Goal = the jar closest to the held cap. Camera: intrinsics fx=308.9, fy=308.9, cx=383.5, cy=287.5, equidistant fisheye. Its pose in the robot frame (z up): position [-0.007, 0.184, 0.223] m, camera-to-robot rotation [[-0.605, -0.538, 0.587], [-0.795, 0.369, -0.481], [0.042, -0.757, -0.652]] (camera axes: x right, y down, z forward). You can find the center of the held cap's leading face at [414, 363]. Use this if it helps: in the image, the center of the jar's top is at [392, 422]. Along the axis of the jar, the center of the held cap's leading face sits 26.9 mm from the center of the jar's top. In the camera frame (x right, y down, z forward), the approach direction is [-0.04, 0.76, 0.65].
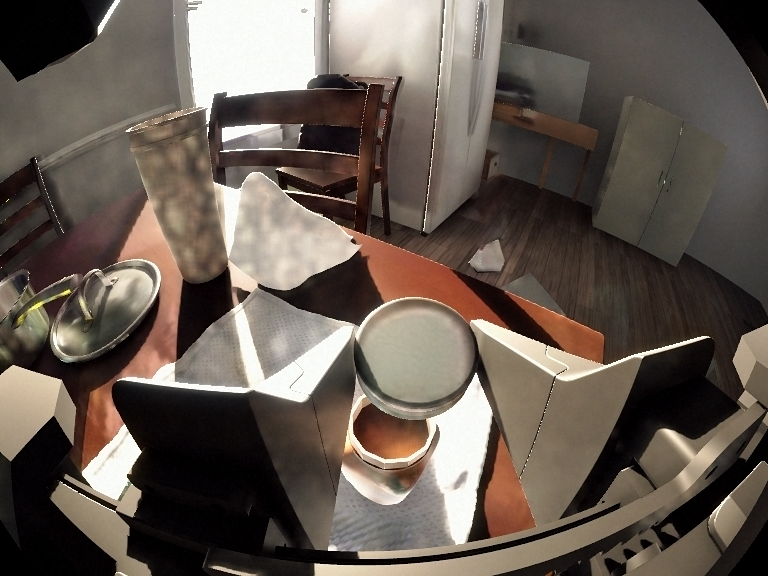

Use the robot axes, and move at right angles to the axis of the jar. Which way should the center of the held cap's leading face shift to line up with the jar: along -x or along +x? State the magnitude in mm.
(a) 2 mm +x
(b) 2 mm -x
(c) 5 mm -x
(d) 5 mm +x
c
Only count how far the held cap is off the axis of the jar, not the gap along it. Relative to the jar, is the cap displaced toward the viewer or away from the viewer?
Away from the viewer
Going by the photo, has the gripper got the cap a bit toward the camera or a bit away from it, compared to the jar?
A bit away from the camera, 12 mm.
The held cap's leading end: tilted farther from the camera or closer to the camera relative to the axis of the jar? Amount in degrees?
Farther, 11 degrees
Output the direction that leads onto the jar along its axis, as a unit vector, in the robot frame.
[0.00, 0.00, -1.00]
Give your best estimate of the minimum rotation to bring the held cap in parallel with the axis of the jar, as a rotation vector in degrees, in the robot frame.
[9, 7, 0]
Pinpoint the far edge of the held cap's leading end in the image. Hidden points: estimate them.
[421, 315]
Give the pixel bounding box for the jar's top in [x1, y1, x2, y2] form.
[348, 385, 435, 463]
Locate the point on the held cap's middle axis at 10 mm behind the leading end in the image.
[416, 350]
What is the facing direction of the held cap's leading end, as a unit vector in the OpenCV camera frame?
[0.01, 0.63, 0.78]
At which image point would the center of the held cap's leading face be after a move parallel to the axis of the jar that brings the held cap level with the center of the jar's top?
[406, 399]
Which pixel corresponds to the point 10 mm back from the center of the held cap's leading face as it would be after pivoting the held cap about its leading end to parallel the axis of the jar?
[417, 346]
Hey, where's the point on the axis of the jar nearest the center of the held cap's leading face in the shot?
[397, 389]
